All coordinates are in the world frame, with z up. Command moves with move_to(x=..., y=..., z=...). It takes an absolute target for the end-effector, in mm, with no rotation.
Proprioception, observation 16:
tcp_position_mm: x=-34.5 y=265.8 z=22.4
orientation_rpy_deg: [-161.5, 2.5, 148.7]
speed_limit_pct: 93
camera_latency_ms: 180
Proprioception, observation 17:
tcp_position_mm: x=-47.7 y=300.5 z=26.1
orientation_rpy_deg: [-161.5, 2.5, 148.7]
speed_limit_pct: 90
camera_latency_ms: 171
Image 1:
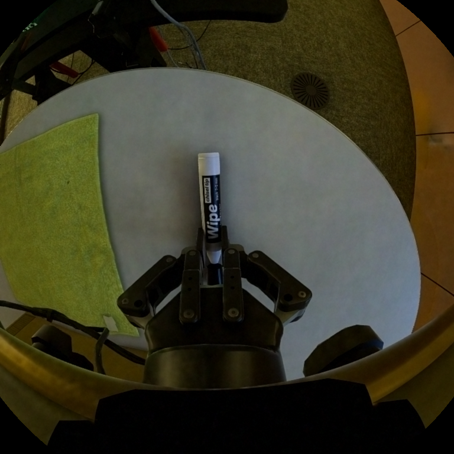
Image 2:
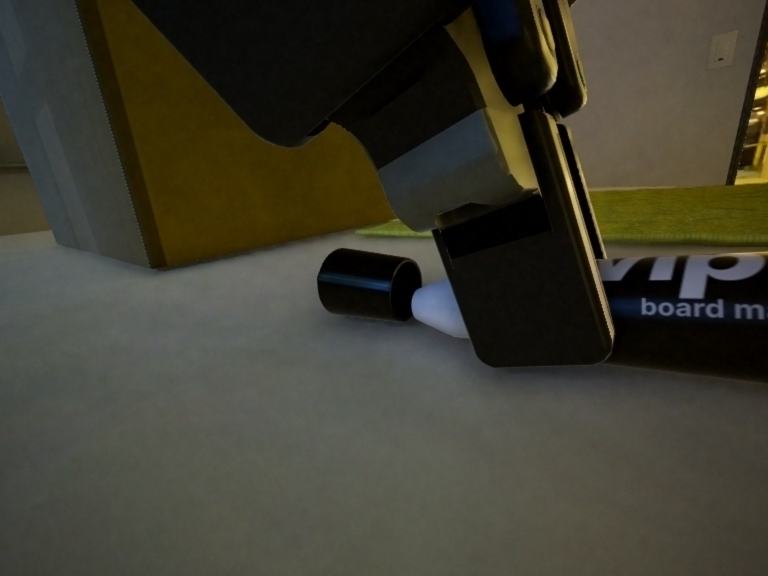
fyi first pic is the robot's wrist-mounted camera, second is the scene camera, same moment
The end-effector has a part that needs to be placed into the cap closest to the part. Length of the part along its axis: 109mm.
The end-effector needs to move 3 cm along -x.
move_to(x=-77.7, y=300.5, z=26.1)
